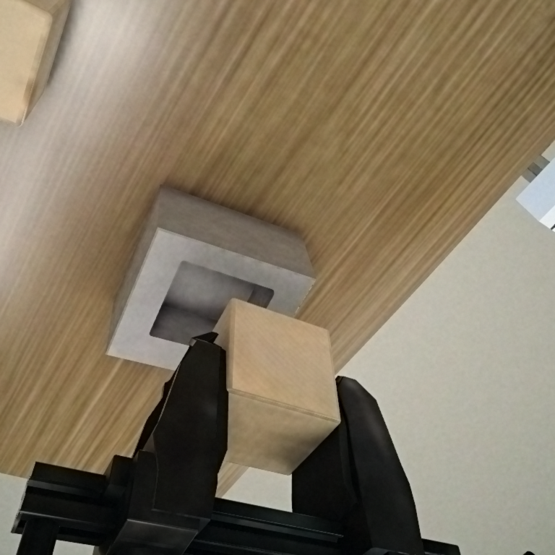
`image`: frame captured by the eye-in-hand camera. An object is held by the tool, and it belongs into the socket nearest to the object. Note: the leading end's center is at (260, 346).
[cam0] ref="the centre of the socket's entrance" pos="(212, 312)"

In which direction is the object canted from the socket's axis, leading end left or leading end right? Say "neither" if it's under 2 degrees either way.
right

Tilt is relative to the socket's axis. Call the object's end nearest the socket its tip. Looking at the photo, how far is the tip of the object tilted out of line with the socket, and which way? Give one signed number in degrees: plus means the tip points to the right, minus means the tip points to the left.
7°

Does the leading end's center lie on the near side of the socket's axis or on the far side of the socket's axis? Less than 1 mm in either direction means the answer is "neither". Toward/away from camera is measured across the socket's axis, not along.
near side

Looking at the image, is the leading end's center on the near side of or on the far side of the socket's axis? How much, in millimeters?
near side, 4 mm

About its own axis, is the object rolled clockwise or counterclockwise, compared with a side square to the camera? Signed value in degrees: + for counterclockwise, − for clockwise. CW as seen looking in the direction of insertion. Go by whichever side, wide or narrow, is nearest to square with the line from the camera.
-25

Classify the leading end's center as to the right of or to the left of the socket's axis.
right

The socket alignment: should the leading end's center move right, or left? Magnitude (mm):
left, 14 mm

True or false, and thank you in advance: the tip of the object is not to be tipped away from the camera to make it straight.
False

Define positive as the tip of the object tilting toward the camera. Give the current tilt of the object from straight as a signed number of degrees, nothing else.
6

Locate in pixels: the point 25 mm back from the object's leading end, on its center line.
(261, 420)

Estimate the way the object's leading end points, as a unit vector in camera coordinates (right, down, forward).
[-0.03, -0.67, 0.75]

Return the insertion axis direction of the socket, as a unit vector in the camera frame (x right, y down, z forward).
[-0.14, -0.58, 0.80]

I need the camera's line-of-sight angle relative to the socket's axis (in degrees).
39 degrees

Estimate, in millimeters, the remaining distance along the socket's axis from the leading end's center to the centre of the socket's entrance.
23 mm

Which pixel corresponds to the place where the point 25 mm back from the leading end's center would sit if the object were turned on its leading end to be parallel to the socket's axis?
(272, 413)

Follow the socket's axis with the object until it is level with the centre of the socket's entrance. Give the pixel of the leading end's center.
(252, 298)
